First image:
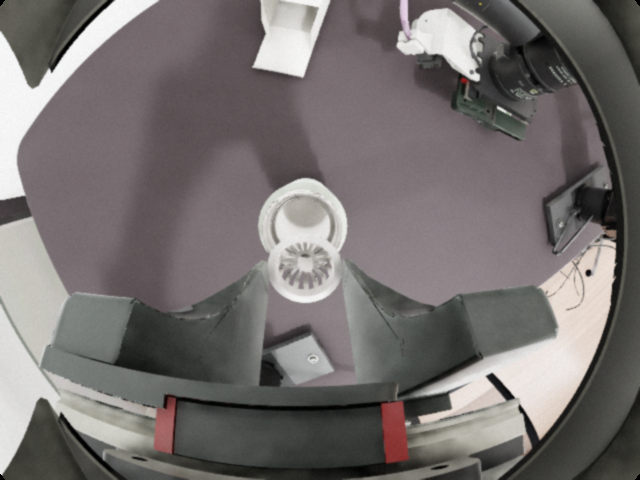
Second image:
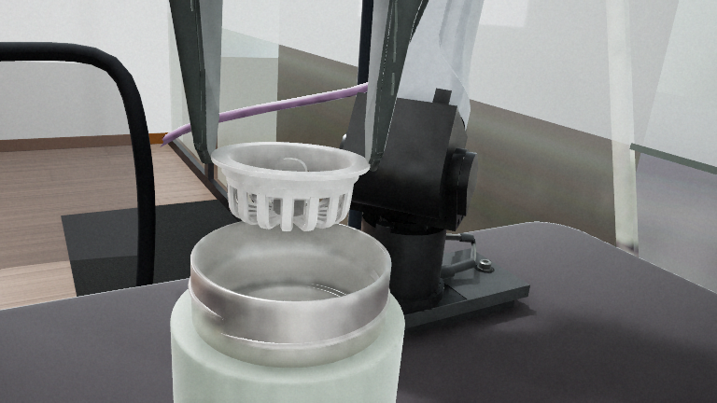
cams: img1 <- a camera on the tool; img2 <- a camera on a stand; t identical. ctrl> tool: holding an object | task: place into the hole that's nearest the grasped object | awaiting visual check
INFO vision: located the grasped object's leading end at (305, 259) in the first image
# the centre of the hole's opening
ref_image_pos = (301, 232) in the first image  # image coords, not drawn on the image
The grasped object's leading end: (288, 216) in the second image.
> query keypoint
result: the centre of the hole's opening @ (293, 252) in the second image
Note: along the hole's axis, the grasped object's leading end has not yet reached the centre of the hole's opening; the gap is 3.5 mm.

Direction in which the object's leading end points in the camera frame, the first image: [-0.03, -0.31, 0.95]
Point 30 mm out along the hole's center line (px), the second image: (298, 137)
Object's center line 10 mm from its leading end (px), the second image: (290, 182)
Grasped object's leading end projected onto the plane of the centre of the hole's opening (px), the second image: (288, 228)
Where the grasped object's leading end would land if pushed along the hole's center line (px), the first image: (305, 257)

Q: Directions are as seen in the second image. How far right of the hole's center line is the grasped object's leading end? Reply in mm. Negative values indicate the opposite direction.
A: -2

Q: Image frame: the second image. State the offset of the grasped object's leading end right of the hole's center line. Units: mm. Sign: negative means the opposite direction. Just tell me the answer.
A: -2

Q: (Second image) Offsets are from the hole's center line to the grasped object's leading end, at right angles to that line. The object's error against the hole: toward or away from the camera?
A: Away

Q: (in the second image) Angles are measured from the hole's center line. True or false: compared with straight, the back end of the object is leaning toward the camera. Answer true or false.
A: false

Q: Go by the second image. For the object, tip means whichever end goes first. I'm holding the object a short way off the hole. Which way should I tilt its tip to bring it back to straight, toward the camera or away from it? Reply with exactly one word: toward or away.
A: away

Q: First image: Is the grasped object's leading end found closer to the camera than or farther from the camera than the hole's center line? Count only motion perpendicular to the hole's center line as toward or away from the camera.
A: Farther

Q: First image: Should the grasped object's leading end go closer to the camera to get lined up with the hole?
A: Yes
